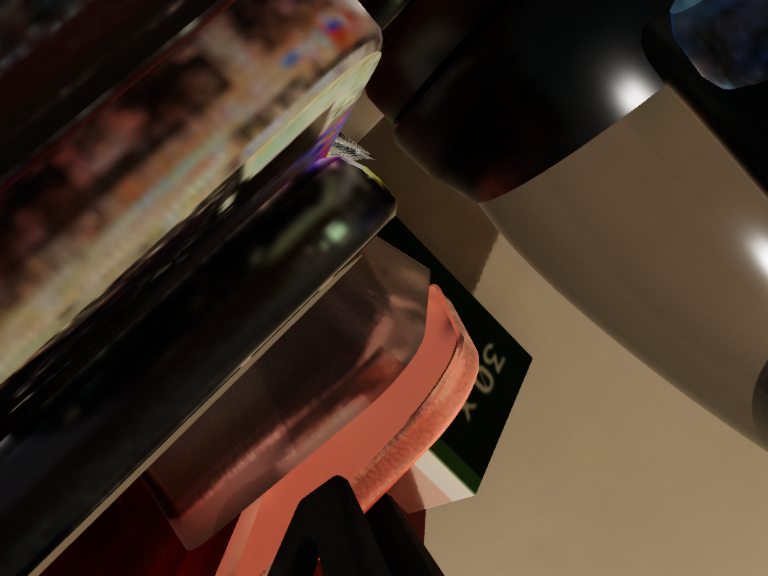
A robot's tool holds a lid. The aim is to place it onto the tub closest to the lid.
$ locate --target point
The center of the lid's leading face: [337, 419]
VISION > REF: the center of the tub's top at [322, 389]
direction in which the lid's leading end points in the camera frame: [-0.74, -0.66, -0.13]
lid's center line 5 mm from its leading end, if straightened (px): [347, 429]
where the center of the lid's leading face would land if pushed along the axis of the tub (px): [316, 399]
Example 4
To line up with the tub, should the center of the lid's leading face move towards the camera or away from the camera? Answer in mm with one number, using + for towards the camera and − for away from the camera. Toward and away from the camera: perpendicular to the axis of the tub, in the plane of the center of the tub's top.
-5.5
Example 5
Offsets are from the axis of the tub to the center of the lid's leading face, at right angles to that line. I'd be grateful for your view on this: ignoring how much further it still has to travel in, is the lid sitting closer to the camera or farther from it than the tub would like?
closer
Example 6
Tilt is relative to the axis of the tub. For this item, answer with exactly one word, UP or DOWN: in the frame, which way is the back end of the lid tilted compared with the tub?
UP
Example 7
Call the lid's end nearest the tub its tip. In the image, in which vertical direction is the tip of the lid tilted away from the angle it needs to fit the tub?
Down
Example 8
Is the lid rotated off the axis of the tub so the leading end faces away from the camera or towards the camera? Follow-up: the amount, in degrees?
away, 1.4°
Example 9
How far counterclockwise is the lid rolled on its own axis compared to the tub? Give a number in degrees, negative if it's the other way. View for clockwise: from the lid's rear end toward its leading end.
-8.2
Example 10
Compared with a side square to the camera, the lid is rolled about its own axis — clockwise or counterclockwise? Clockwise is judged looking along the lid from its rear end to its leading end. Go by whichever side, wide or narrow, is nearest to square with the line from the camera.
counterclockwise
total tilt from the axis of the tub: 4.3°
